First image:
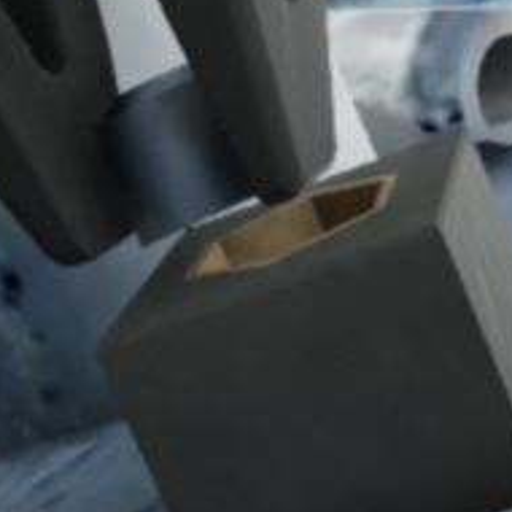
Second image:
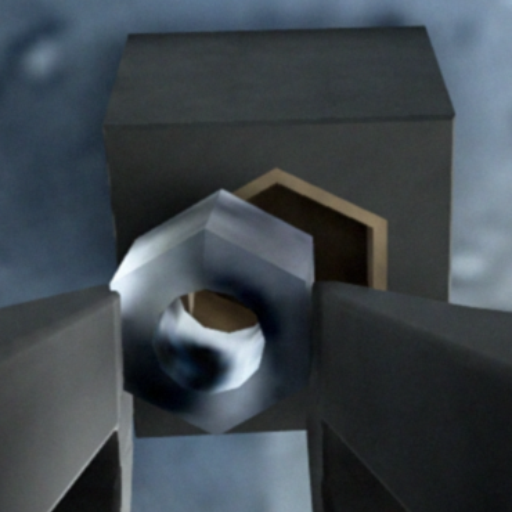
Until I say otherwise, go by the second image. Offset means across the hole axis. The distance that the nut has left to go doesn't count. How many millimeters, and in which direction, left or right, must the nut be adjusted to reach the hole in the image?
4.6 mm, right

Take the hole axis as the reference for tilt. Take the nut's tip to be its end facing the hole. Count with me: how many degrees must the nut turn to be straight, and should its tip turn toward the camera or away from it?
10 degrees, toward the camera.

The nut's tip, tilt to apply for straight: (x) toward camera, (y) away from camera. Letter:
x

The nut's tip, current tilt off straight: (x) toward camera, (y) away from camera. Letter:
y

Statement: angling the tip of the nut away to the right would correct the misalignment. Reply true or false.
false

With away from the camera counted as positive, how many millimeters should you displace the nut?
0.9 mm

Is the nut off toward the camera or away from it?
toward

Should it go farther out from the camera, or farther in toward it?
Farther out from the camera, 0.9 mm.
